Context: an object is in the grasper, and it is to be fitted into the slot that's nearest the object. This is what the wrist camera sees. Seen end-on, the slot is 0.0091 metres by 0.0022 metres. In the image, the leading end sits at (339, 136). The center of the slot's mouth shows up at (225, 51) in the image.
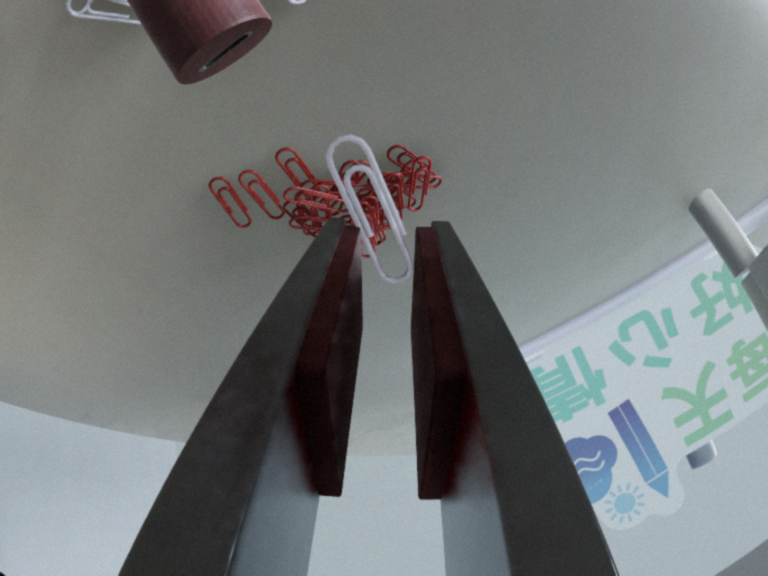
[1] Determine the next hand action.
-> Tilt the object's rear end 7.3 degrees right, pivoting on its leading end. Shift the object 8.0 mm left and 4.9 mm toward the camera. Then guide it straight in.
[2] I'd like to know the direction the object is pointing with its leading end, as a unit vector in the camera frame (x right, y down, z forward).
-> [-0.39, -0.82, -0.42]
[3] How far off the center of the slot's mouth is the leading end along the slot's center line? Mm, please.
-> 22.5 mm
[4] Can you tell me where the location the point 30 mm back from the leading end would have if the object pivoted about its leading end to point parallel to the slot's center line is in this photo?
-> (421, 271)
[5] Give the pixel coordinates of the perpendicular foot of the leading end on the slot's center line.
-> (298, 162)
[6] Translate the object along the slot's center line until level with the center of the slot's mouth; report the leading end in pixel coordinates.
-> (271, 31)
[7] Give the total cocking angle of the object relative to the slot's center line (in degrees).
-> 7.3 degrees
